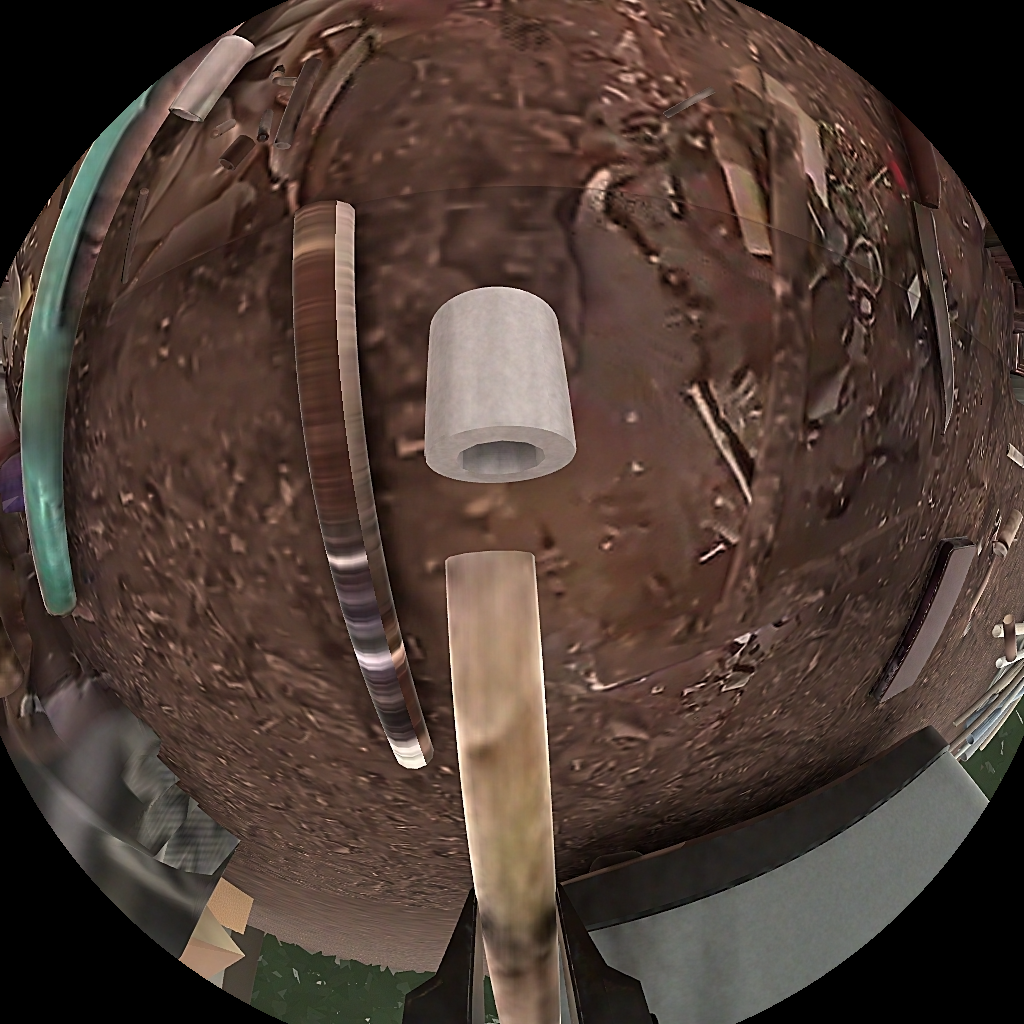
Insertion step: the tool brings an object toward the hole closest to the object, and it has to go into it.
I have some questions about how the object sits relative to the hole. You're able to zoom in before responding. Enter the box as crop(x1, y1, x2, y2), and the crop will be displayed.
crop(320, 360, 810, 850)
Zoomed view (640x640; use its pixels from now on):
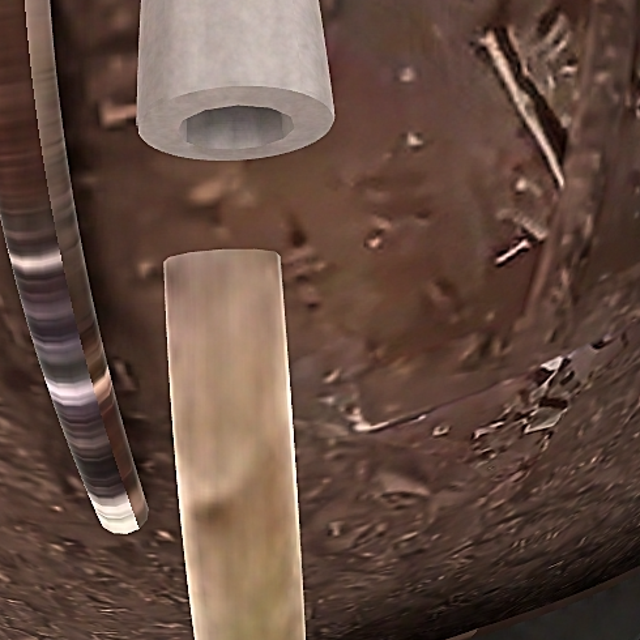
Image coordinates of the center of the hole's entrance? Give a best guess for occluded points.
(236, 129)
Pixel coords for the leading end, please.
(222, 259)
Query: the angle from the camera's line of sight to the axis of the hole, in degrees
68°
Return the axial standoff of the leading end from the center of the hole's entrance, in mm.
21 mm
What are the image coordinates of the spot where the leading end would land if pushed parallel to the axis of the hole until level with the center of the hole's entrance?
(216, 132)
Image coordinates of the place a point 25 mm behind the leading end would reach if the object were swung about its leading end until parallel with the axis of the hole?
(231, 417)
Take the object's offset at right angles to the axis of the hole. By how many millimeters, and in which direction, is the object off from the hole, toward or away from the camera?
1 mm away from the camera
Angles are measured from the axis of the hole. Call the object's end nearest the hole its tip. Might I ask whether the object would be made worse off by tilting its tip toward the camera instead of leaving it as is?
No
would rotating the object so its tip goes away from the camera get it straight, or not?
no
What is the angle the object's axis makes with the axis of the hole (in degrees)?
2°
